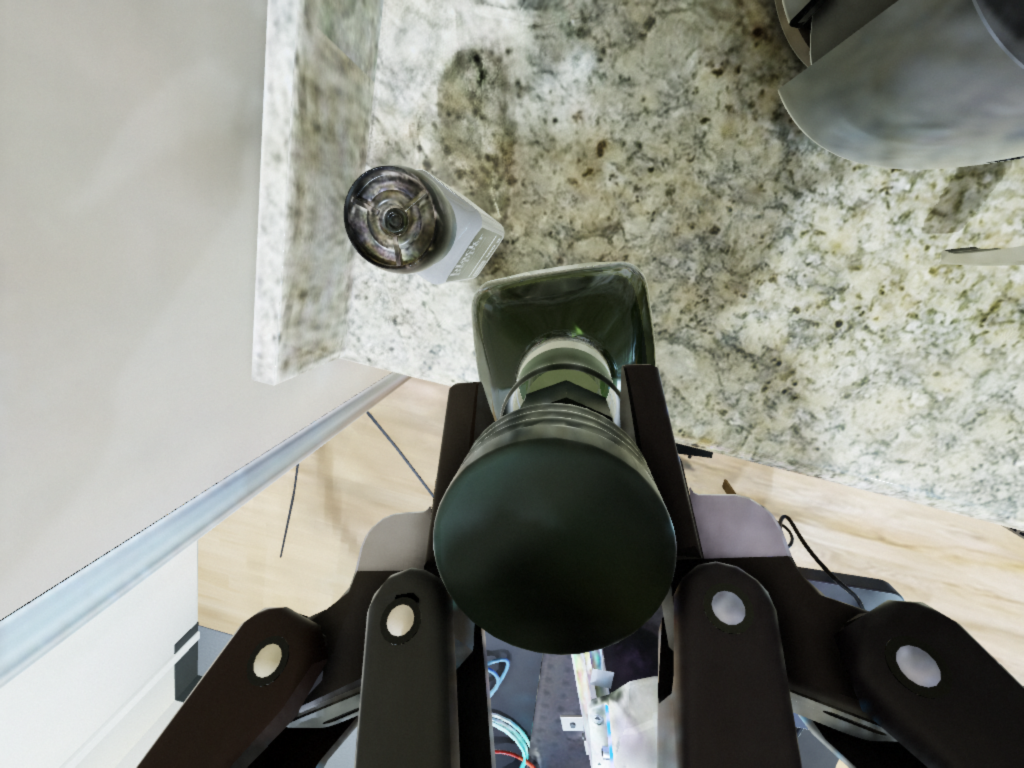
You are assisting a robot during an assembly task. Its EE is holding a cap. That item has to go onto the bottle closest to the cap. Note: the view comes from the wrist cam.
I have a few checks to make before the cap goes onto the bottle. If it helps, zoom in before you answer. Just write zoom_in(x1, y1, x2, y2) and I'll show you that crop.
zoom_in(420, 290, 740, 610)
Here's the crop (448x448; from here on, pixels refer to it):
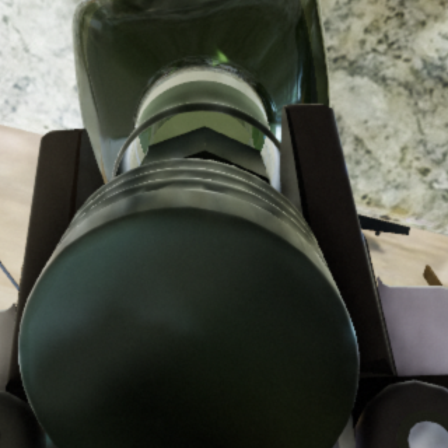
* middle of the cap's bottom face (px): (187, 283)
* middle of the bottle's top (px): (201, 232)
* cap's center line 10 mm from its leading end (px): (184, 329)
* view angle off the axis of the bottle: 25°
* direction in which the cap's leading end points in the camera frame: [0.12, -0.23, 0.97]
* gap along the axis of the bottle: 19.7 mm
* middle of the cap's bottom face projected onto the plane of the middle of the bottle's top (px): (190, 215)
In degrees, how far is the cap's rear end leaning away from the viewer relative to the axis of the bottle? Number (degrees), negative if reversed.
-3
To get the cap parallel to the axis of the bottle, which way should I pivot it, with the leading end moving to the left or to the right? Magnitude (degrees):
0°
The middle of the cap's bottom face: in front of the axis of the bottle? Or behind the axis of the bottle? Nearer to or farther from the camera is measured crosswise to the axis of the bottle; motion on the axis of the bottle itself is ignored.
in front
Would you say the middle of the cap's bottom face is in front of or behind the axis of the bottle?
in front
